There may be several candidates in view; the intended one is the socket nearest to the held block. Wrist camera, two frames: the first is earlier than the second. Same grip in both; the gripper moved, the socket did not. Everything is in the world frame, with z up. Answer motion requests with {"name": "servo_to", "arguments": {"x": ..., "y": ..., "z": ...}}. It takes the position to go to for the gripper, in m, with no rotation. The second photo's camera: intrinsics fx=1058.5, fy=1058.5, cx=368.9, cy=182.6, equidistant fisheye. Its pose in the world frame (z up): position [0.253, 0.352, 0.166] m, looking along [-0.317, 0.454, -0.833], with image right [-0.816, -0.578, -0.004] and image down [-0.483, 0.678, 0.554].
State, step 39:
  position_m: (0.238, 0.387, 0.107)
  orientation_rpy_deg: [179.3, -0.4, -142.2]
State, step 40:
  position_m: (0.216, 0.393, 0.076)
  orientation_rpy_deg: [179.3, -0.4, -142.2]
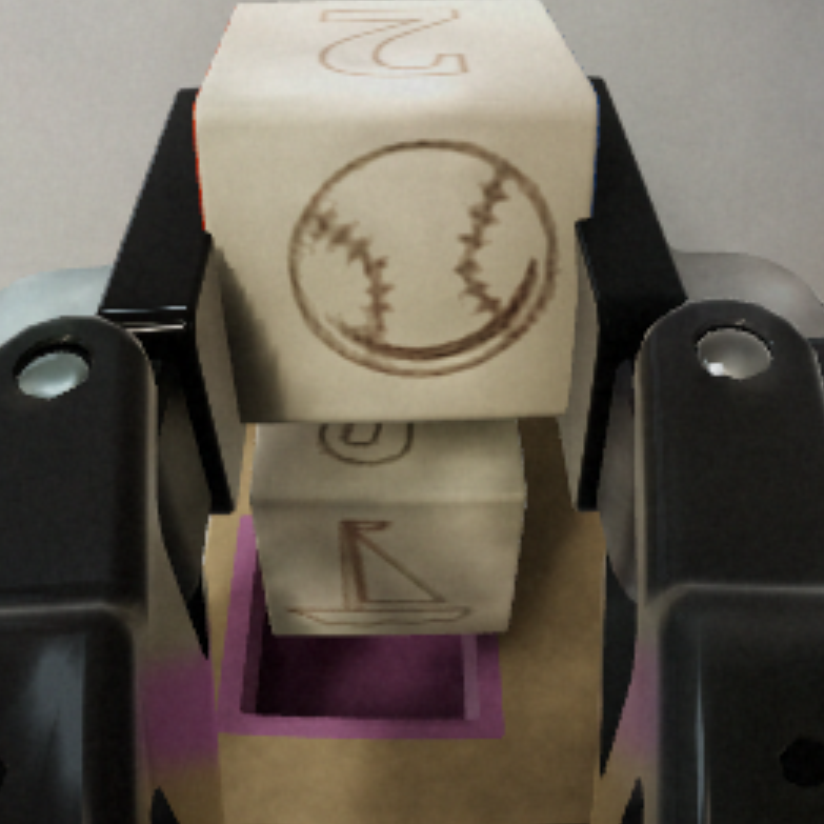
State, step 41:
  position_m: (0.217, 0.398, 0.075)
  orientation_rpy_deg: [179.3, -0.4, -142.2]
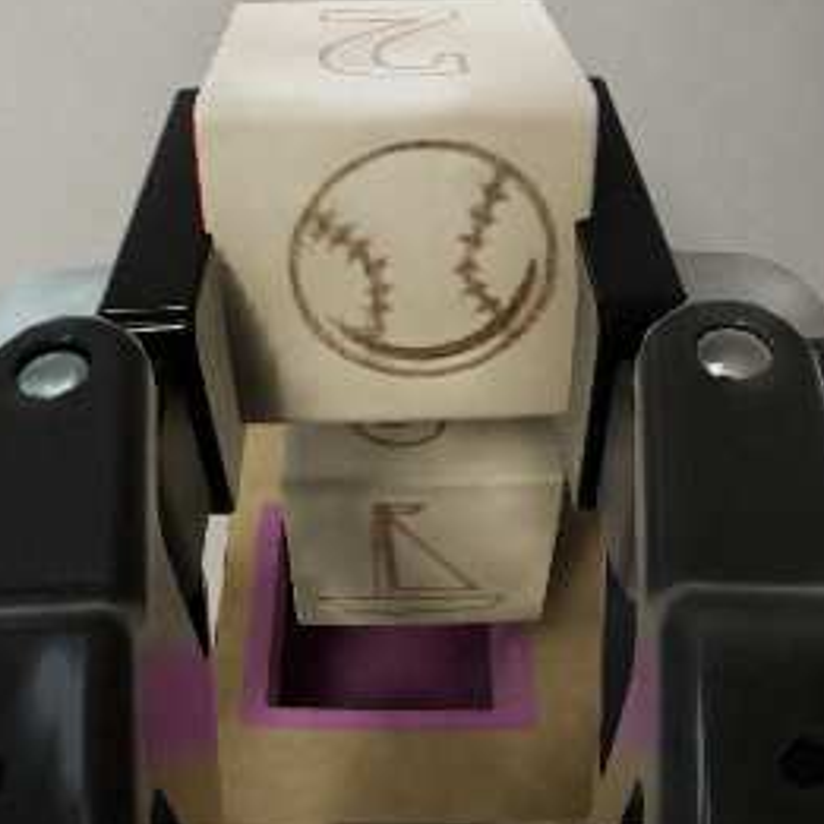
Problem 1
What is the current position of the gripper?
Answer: (0.217, 0.398, 0.075)

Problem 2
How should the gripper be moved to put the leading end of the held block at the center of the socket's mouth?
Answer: {"name": "servo_to", "arguments": {"x": 0.187, "y": 0.441, "z": 0.073}}

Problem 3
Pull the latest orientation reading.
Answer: [179.3, -0.4, -142.2]

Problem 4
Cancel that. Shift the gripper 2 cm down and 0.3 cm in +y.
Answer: {"name": "servo_to", "arguments": {"x": 0.217, "y": 0.401, "z": 0.055}}
